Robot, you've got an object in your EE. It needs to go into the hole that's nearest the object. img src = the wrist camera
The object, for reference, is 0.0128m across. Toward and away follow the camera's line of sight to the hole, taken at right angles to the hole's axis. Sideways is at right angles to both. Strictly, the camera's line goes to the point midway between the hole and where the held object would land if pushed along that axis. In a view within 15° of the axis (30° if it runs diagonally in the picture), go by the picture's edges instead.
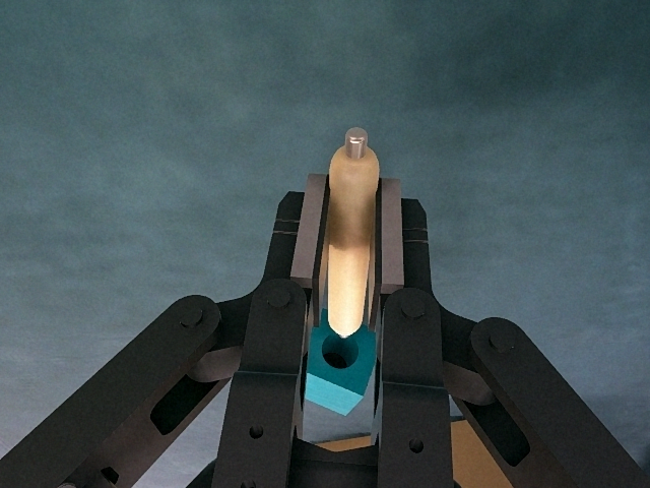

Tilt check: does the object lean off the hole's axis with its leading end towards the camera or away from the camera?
Towards
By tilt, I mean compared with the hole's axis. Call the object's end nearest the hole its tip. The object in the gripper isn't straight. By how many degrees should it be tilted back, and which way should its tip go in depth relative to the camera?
10°, tip away from the camera
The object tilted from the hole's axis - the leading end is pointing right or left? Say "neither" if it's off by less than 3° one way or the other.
Right
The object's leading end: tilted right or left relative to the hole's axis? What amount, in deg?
Right, 10°
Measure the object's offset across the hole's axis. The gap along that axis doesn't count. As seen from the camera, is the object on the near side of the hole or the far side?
far
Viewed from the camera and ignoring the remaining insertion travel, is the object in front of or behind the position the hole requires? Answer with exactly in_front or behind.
behind
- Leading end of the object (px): (344, 334)
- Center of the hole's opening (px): (340, 350)
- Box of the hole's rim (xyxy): [321, 331, 358, 368]
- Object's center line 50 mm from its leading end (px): (349, 256)
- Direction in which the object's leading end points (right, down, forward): [0.00, 0.63, 0.78]
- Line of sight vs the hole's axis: 15°
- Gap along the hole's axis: 1.9 mm
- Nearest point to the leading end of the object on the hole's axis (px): (340, 348)
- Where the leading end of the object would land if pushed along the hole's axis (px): (343, 336)
